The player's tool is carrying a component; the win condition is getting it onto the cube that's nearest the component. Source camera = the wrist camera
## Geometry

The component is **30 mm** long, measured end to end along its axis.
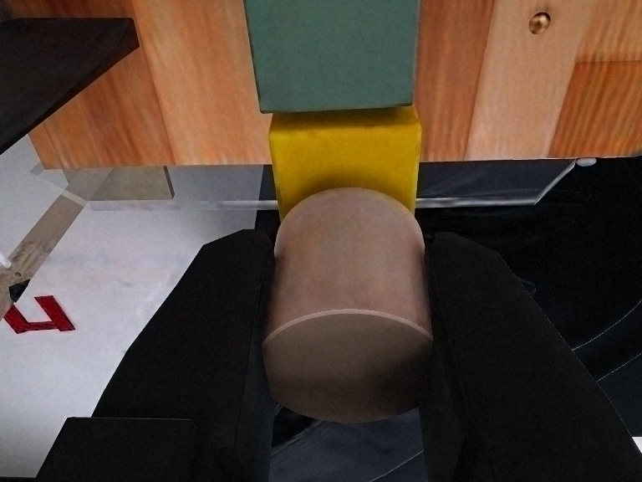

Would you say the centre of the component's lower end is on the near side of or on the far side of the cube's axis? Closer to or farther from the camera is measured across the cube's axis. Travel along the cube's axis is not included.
far side

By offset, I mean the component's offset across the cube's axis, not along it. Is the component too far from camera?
Yes

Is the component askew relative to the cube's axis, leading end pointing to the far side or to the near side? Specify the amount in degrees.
0°

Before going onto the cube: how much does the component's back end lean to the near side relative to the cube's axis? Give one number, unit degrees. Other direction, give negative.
0
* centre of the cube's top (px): (345, 192)
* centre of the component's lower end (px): (348, 246)
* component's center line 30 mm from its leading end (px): (349, 375)
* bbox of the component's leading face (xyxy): [276, 185, 422, 296]
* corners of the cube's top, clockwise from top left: (265, 132), (424, 125), (413, 242), (282, 246)
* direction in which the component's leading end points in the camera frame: [0.04, -0.64, 0.77]
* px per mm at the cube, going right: 4.8
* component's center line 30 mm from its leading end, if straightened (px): (353, 374)
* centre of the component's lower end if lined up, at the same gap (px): (346, 220)
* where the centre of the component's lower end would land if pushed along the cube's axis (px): (347, 217)
